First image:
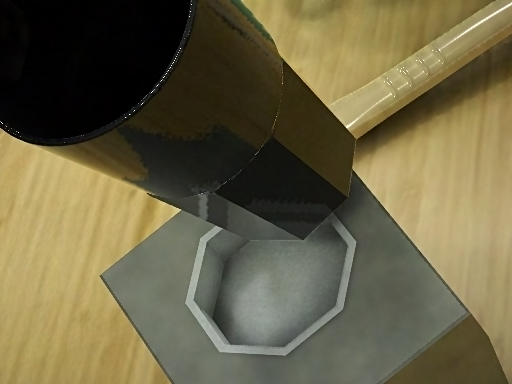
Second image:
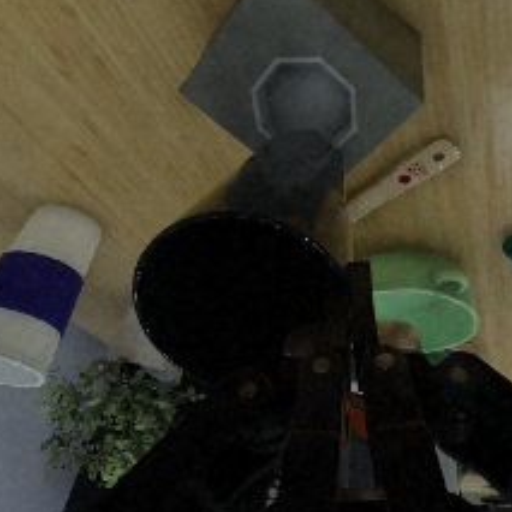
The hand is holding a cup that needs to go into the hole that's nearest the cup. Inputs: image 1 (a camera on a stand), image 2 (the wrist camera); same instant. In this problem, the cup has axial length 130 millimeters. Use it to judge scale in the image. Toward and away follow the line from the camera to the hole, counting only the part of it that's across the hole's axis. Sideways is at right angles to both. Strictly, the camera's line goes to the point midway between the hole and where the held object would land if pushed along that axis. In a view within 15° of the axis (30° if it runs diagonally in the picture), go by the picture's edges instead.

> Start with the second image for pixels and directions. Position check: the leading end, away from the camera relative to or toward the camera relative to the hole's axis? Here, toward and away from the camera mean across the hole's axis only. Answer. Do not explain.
Away
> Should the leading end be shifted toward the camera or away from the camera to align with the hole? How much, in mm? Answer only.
Toward, 31.2 mm
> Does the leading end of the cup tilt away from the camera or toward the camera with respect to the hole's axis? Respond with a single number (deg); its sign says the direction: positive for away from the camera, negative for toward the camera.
9
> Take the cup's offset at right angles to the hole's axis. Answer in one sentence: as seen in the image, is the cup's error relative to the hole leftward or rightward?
Its error is rightward.
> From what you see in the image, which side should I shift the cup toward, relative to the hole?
The left
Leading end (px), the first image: (288, 171)
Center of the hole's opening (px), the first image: (269, 272)
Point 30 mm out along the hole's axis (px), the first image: (234, 234)
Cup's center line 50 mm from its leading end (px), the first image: (216, 119)
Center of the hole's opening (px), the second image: (304, 109)
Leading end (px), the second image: (301, 170)
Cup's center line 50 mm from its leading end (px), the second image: (285, 208)
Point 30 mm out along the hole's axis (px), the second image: (291, 132)
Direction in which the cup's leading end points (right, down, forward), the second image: [0.11, -0.43, 0.90]
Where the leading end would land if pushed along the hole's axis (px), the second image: (304, 162)
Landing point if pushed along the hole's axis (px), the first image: (298, 183)
